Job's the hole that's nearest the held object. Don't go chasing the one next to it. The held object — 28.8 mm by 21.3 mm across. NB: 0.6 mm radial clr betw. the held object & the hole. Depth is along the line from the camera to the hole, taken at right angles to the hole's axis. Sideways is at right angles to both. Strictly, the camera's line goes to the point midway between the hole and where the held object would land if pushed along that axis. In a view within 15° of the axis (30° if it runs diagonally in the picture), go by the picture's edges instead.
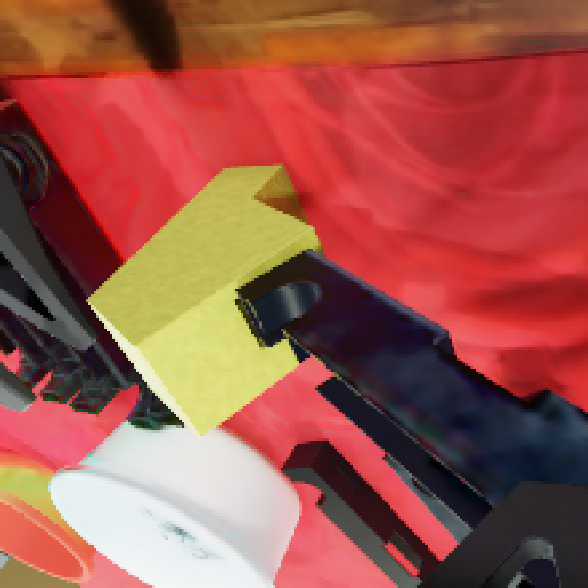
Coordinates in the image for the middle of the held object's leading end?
(284, 294)
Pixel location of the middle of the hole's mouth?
(283, 301)
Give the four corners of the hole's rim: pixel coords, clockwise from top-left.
(233, 300), (305, 251), (328, 302), (261, 350)
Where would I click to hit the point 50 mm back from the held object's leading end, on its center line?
(360, 349)
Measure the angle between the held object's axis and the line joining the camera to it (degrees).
31.9°
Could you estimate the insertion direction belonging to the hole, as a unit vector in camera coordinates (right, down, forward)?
[-0.65, -0.35, 0.68]
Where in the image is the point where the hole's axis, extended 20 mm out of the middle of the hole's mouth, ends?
(314, 320)
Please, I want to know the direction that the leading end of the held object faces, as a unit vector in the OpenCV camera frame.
[-0.58, -0.37, 0.72]
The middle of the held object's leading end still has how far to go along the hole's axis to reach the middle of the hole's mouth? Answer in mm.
3 mm
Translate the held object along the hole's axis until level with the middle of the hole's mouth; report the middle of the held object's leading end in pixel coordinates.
(280, 291)
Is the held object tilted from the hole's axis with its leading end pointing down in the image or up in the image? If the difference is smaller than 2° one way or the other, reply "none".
Up
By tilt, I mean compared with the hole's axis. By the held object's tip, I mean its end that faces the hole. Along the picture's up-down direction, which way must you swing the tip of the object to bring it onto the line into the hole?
Downward
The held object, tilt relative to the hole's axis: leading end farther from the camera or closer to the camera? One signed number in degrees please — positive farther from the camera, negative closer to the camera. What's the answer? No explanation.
3.8
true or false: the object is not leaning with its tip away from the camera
false
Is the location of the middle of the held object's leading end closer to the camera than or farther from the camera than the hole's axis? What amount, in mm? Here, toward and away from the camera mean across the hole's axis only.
Closer, 3 mm
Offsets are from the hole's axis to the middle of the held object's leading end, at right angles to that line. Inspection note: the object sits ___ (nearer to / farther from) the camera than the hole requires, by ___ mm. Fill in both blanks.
Nearer to, 3 mm
